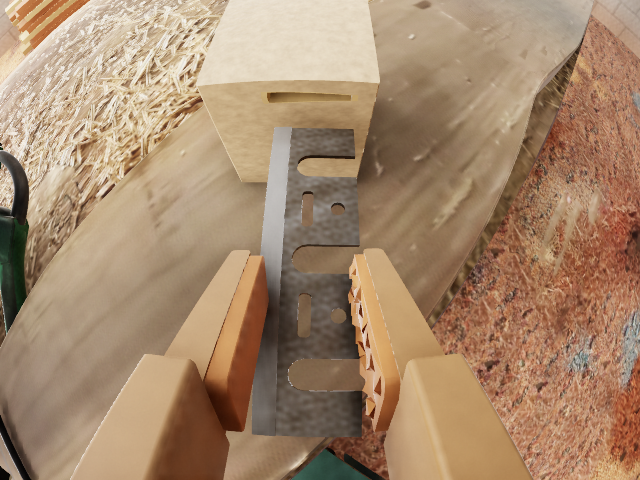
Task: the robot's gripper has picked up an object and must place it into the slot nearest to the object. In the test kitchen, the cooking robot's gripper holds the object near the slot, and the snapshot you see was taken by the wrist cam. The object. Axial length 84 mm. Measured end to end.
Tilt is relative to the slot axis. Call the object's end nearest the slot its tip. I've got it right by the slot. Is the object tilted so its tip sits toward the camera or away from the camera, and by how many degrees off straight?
Tip away from the camera, 6°
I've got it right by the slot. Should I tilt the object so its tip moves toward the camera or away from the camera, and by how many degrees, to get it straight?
Tip toward the camera, 6°
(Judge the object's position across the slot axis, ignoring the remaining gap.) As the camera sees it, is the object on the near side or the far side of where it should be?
the far side
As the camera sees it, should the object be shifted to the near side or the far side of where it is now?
the near side
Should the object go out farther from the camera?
No
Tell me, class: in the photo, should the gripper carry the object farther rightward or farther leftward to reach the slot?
It should carry it farther leftward.
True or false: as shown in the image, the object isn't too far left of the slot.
True
